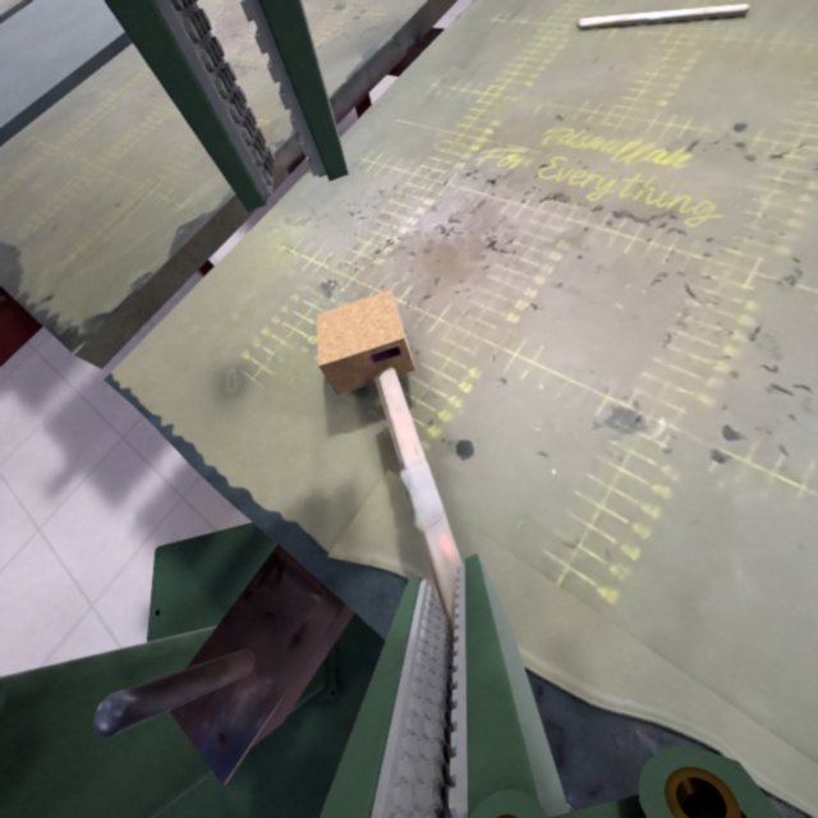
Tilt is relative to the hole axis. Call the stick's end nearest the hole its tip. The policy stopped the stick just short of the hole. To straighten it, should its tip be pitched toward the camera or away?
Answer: Its tip should be pitched away from the camera.
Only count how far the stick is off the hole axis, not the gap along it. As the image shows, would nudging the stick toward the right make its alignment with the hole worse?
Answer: No
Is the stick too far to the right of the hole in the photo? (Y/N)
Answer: N
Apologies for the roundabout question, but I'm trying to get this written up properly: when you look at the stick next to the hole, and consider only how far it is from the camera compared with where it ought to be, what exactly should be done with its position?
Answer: Move it closer to the camera
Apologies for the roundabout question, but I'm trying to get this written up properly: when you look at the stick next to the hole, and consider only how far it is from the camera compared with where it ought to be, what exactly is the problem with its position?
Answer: It's too far from the camera
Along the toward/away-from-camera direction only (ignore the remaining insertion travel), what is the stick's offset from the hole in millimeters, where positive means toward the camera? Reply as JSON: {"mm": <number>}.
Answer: {"mm": -4.9}
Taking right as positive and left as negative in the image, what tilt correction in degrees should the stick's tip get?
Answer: 5°
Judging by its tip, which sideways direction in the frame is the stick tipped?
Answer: Left
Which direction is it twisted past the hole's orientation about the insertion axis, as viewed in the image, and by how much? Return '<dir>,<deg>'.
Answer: counterclockwise,14
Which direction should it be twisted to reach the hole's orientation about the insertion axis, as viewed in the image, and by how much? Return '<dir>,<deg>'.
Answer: clockwise,14
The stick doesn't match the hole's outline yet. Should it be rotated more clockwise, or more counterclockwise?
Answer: It should be rotated more clockwise.
